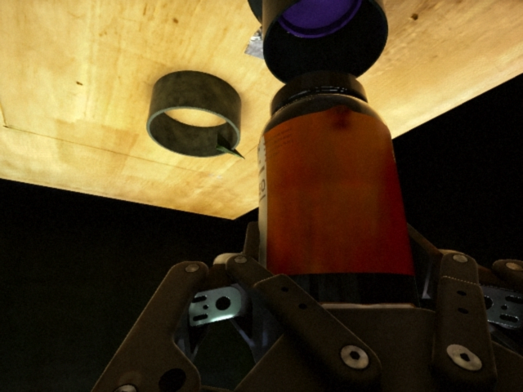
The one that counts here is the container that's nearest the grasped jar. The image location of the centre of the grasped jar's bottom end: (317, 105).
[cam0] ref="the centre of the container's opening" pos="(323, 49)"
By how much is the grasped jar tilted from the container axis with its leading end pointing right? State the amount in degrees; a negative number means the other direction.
0
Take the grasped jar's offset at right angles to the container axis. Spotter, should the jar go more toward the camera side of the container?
No
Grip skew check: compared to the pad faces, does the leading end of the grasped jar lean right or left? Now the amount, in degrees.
0 deg
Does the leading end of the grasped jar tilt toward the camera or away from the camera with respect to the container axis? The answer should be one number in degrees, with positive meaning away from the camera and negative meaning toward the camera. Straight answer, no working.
-1
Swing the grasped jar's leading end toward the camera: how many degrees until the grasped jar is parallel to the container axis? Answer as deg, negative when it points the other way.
-1
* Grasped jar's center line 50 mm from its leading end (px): (323, 183)
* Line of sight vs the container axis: 44 deg
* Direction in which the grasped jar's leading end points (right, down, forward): [-0.01, -0.94, 0.35]
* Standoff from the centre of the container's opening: 48.0 mm
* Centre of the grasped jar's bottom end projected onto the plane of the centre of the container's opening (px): (312, 43)
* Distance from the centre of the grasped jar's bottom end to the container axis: 8.9 mm
